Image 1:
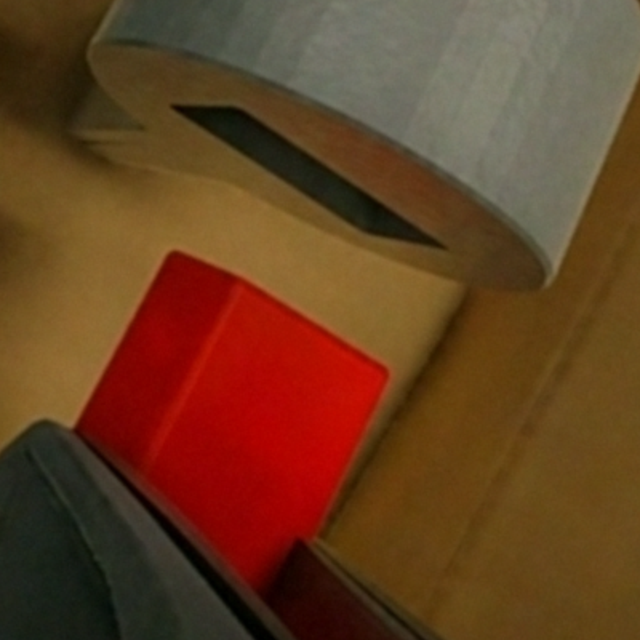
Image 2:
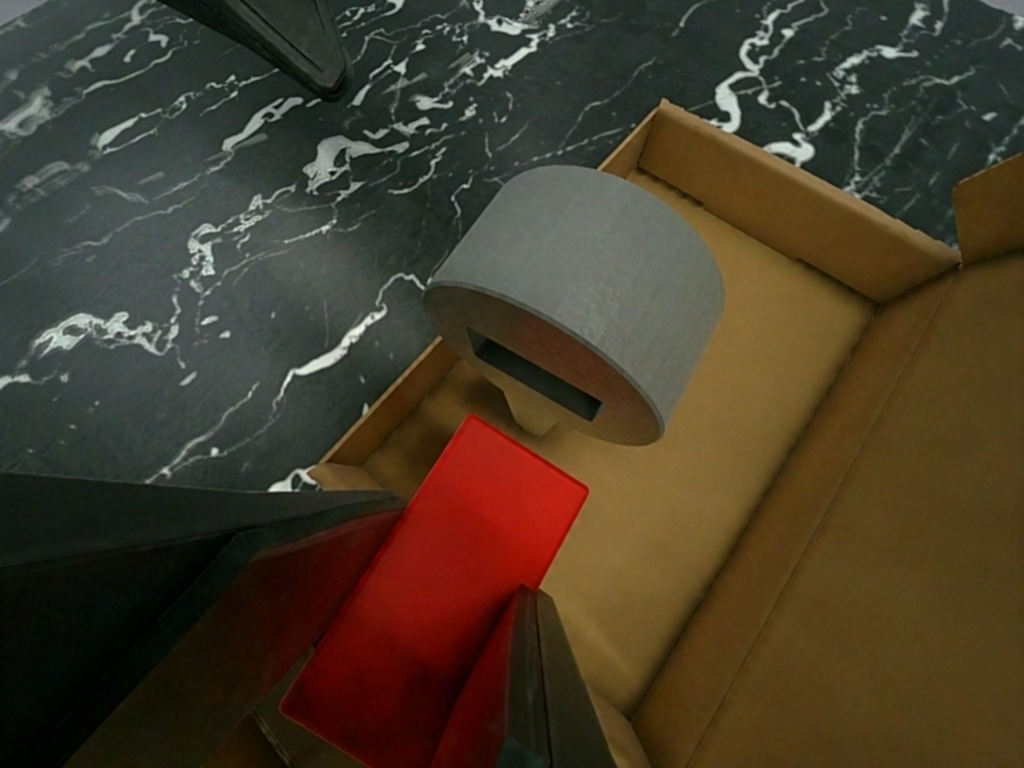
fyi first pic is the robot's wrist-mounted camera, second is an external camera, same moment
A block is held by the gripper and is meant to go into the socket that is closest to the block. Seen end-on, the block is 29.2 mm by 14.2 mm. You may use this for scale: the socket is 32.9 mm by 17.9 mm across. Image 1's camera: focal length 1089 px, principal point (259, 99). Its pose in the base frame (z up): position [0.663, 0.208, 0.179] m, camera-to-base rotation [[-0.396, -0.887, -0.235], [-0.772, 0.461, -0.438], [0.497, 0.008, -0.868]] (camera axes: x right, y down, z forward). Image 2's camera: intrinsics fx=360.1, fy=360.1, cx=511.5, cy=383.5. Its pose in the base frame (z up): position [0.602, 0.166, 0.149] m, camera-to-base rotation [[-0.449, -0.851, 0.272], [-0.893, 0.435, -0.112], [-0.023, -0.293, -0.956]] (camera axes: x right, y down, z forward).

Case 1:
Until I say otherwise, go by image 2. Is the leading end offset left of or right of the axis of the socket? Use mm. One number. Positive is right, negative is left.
7
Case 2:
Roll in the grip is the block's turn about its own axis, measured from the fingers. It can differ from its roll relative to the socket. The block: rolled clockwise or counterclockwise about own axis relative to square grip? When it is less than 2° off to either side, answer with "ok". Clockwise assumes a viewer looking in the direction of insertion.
clockwise
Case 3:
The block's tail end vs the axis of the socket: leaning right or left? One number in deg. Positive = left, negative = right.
0
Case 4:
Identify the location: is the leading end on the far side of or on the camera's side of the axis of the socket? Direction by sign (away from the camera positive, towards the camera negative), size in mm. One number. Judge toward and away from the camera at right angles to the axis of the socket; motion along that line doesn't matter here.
2
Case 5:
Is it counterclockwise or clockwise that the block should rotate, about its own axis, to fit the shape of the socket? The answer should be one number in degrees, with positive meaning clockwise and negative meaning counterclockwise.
-11
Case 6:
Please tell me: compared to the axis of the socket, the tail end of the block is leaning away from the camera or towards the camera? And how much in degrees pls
1° away
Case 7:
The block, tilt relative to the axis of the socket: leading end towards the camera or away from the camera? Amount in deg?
1° towards
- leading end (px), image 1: (285, 309)
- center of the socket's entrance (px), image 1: (308, 177)
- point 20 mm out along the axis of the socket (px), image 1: (230, 335)
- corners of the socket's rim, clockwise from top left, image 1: (164, 104), (238, 106), (454, 252), (364, 234)
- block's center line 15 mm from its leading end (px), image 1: (225, 427)
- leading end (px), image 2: (526, 449)
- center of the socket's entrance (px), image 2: (532, 377)
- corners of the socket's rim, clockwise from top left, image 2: (464, 324), (607, 404), (590, 422), (475, 356)
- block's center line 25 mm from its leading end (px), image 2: (462, 556)
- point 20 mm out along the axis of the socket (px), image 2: (483, 455)
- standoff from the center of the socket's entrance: 14 mm
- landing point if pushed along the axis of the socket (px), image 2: (558, 396)
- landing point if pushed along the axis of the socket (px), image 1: (336, 203)
